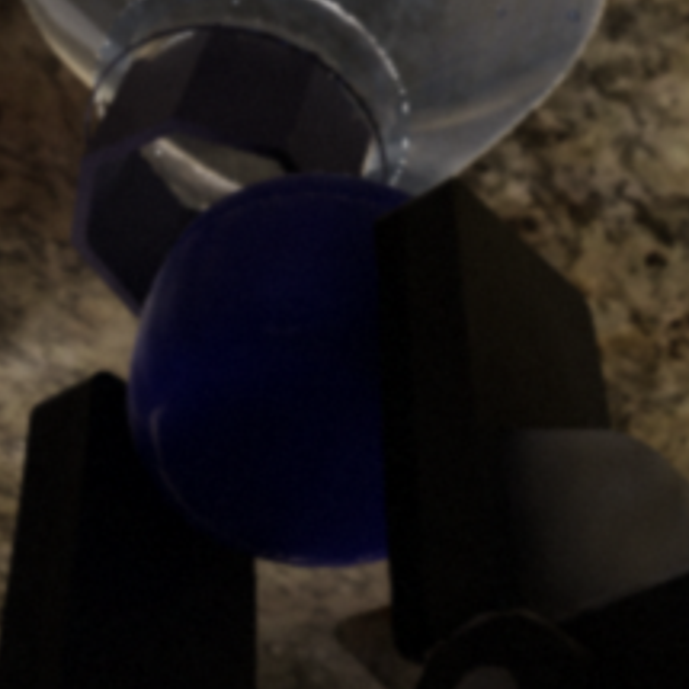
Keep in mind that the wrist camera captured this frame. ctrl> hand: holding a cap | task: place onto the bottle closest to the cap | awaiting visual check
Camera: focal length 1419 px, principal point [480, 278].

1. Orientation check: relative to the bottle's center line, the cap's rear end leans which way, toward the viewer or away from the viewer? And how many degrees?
Toward, 3°
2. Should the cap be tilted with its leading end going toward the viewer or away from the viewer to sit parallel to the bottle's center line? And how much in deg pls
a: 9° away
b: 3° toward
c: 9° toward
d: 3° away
b
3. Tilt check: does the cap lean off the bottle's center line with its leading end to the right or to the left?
Left
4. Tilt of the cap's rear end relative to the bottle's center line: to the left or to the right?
Right
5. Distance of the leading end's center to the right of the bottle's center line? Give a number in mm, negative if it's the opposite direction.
13.2
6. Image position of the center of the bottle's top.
[205, 238]
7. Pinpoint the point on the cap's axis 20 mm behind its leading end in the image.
[304, 461]
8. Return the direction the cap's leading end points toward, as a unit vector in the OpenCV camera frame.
[0.04, -0.60, 0.80]
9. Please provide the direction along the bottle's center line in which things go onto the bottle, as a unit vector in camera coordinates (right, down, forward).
[0.09, -0.64, 0.77]
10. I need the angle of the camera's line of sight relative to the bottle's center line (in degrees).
41°
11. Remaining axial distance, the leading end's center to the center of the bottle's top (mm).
4.6 mm
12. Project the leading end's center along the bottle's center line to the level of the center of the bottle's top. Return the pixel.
[343, 275]
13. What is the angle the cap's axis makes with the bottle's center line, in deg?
4°
